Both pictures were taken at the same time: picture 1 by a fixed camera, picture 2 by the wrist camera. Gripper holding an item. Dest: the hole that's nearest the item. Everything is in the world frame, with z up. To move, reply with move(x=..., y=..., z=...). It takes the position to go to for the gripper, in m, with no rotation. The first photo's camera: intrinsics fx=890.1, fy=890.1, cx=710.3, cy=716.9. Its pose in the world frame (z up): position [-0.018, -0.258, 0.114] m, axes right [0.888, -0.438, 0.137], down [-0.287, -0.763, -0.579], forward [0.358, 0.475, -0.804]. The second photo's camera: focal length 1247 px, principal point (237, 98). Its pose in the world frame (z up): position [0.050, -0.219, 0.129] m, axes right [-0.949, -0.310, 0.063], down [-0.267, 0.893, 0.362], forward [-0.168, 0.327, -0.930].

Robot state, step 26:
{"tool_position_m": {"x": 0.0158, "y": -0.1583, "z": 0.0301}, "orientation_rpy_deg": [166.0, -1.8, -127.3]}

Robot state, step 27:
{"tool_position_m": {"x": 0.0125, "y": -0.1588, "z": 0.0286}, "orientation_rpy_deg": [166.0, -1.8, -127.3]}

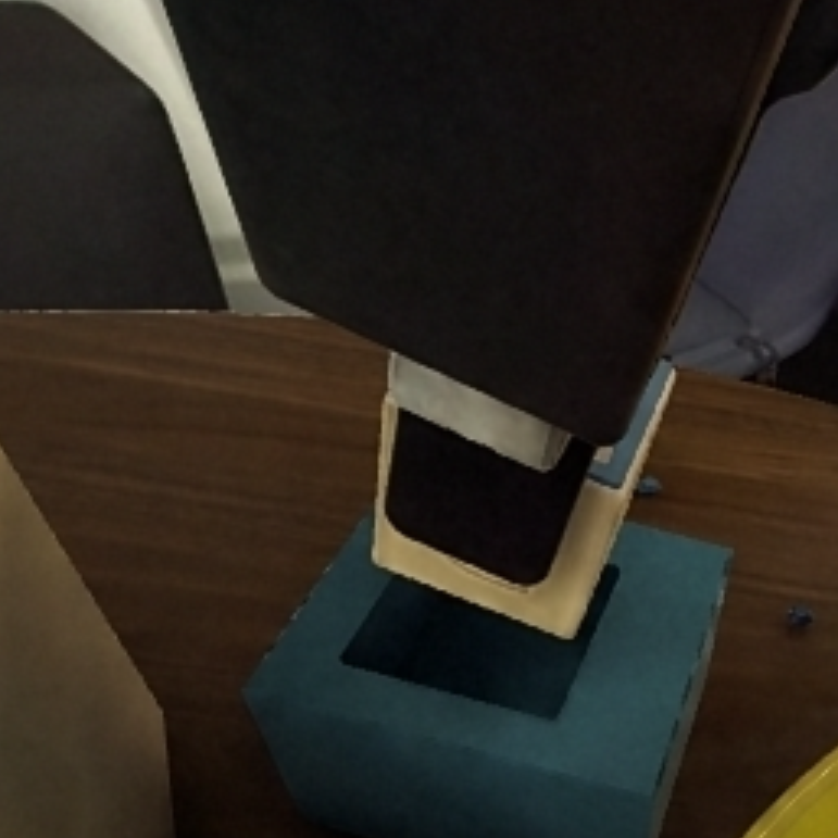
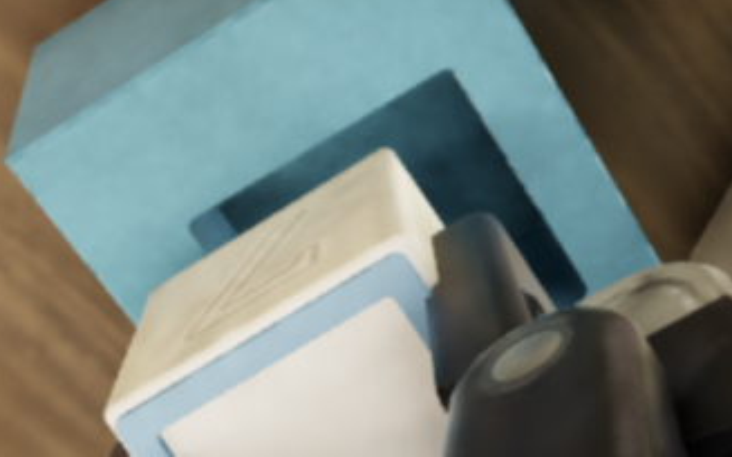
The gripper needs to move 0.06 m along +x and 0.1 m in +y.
move(x=0.0725, y=-0.0588, z=0.0286)

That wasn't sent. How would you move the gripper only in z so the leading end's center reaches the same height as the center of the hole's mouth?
move(x=0.0125, y=-0.1588, z=0.0191)

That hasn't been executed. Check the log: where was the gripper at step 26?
{"x": 0.0158, "y": -0.1583, "z": 0.0301}
